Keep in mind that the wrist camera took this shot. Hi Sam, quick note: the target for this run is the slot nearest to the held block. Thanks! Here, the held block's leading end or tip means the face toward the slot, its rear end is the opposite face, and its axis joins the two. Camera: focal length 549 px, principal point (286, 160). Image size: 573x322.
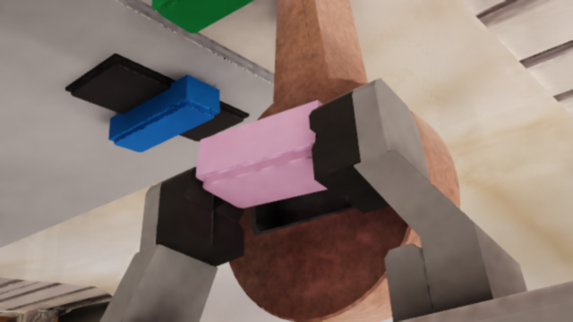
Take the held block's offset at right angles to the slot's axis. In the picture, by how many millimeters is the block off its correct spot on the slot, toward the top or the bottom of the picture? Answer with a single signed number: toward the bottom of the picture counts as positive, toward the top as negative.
-3.1 mm

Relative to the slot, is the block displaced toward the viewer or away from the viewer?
Toward the viewer

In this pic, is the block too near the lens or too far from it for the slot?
Too near

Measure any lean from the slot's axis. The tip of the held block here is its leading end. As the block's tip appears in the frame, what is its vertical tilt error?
Tip tilted down

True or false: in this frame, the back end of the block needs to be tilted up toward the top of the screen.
False

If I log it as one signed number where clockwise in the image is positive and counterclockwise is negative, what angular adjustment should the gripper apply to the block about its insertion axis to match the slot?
-2.1°

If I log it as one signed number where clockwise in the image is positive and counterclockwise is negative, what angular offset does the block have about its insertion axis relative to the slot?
2.1°

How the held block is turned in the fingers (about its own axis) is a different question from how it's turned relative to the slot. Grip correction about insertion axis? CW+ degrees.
-8.9°

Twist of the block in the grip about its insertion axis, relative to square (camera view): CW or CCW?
CW
